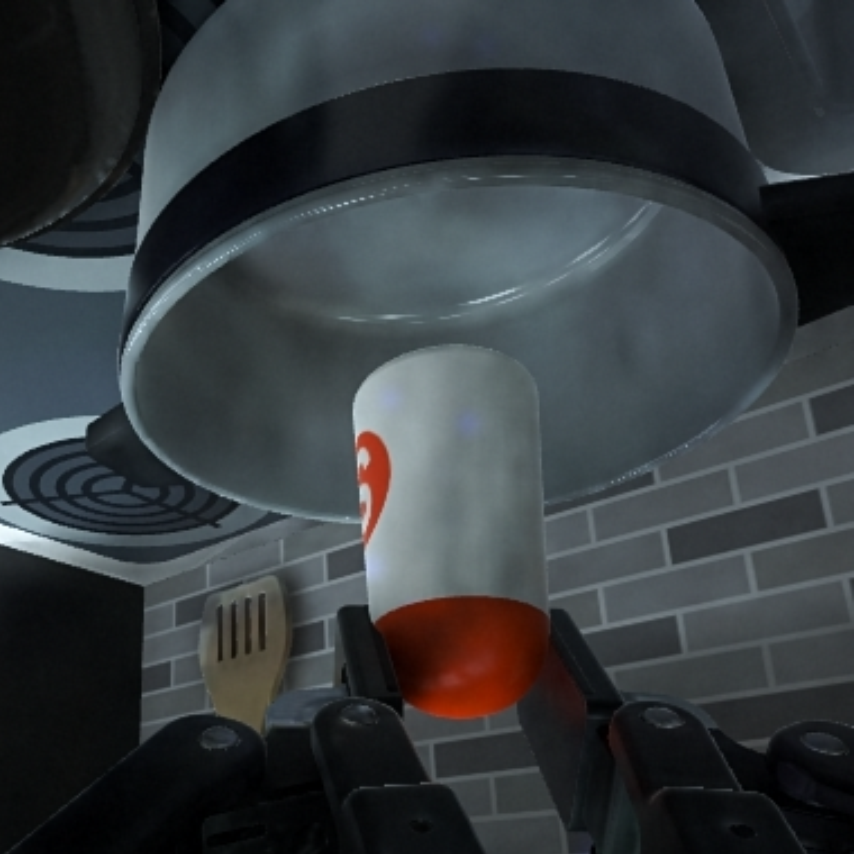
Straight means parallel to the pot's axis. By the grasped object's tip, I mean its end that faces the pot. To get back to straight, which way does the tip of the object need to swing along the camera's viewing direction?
Toward the camera
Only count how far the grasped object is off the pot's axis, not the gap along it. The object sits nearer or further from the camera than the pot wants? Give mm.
Nearer, 8.8 mm.
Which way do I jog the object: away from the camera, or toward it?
away
